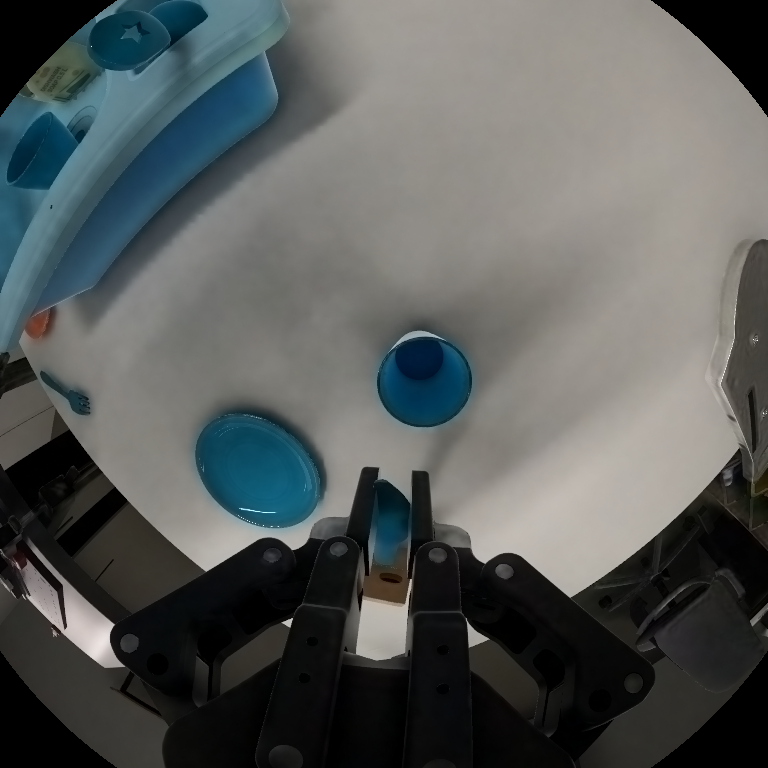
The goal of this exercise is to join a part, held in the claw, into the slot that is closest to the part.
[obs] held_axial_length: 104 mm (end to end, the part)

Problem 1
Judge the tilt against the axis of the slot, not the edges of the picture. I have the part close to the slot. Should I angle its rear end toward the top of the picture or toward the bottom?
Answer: Bottom
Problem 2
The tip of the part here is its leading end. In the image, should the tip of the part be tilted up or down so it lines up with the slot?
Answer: up
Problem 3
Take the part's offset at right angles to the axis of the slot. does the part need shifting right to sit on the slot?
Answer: yes
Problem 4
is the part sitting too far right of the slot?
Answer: no
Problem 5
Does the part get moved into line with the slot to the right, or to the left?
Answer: right
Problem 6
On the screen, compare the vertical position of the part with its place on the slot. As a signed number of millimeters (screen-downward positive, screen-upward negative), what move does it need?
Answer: +9.2 mm
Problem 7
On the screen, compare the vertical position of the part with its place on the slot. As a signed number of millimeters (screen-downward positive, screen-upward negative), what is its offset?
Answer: -9.2 mm
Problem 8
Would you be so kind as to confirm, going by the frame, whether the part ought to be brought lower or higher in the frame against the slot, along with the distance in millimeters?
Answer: Lower, 9.2 mm
